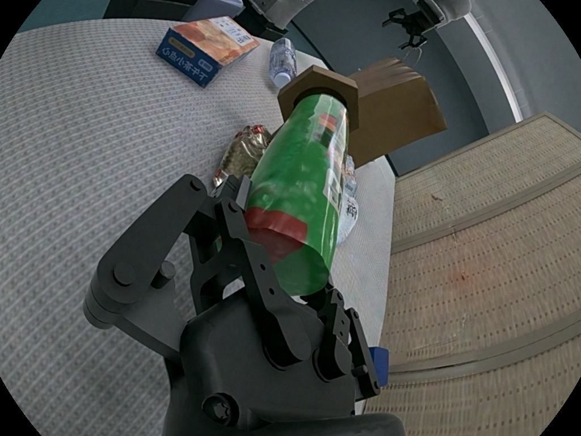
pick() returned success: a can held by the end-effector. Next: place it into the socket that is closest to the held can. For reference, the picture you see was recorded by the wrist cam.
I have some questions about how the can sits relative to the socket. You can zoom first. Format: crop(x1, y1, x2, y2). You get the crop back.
crop(130, 0, 490, 360)
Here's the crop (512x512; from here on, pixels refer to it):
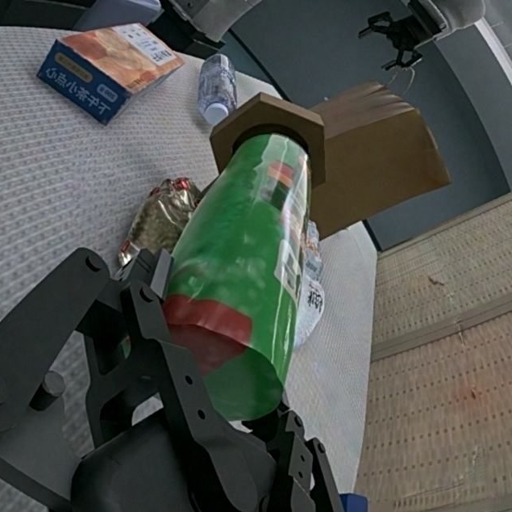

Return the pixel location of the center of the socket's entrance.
x=270, y=159

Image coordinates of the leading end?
x=271, y=170

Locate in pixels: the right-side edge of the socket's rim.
x=310, y=160

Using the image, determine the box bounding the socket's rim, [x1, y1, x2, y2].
[230, 123, 310, 192]

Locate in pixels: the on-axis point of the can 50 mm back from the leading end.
x=262, y=196

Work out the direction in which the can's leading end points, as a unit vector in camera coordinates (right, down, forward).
[0.24, -0.71, 0.66]

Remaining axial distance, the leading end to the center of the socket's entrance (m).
0.0275 m

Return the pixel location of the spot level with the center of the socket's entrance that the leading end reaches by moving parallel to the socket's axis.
x=270, y=156

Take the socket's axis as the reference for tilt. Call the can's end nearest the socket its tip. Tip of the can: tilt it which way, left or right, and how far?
8° to the left

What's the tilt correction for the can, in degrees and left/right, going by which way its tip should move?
8° left

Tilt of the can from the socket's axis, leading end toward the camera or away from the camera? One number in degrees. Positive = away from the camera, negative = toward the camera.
8

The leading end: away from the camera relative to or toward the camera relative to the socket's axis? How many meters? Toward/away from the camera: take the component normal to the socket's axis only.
Toward, 0.0034 m
